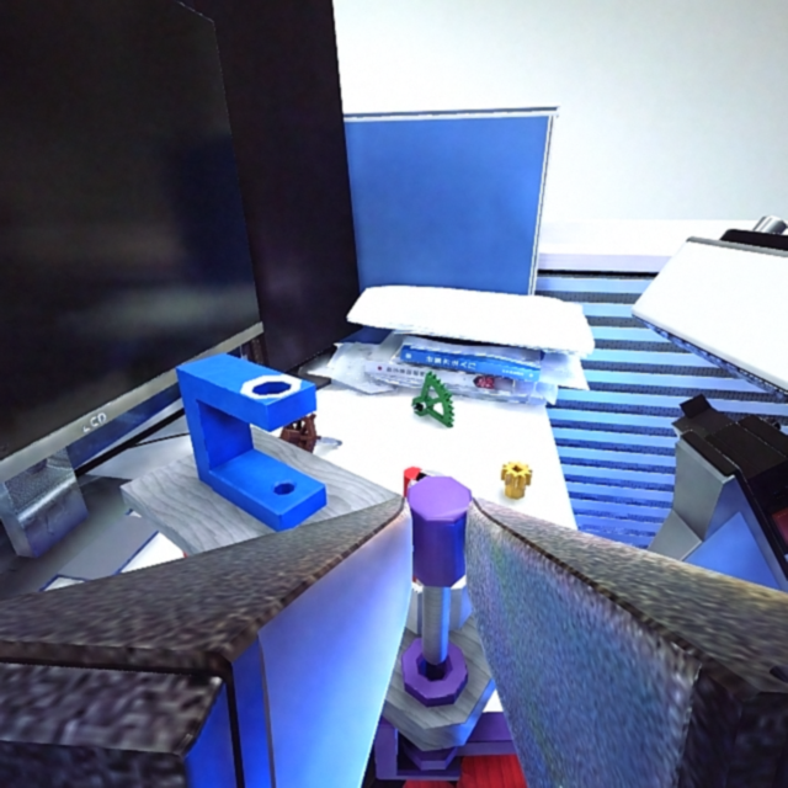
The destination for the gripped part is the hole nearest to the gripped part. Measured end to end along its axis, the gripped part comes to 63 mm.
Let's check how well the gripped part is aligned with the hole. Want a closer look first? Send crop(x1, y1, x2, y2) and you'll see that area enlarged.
crop(360, 560, 510, 710)
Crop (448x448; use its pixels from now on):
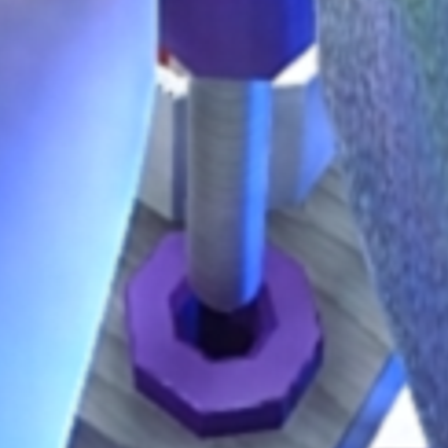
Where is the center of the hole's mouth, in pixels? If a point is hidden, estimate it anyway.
[222, 310]
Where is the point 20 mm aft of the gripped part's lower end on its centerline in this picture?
[227, 167]
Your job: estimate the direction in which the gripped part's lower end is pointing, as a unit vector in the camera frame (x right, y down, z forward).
[0.03, 0.85, 0.53]
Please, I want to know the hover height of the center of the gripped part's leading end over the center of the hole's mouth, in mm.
1.9 mm
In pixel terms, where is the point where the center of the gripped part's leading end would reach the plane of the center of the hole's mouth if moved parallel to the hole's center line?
[222, 305]
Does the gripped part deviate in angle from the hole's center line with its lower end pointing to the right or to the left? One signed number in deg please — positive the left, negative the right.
0
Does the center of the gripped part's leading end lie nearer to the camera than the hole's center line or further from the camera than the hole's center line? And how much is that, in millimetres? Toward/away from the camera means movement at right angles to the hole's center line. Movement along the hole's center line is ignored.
further, 0.6 mm
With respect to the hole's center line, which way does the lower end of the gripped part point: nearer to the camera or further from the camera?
further
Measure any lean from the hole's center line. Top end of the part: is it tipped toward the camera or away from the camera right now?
toward
